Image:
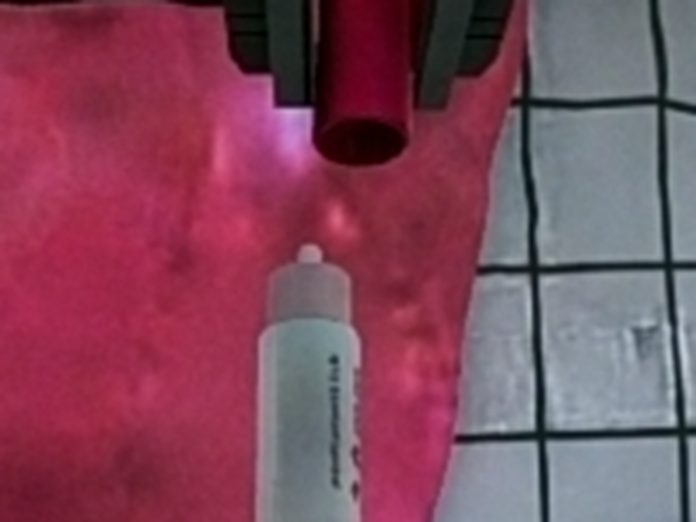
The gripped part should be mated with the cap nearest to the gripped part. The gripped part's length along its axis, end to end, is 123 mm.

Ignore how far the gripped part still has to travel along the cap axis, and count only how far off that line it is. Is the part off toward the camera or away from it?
toward
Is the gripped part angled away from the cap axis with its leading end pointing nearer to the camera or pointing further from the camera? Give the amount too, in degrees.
5° further
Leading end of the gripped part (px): (309, 245)
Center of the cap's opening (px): (361, 143)
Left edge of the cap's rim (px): (318, 143)
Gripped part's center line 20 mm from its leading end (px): (308, 369)
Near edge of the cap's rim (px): (362, 119)
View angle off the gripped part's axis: 60°
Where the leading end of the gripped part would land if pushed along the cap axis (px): (311, 113)
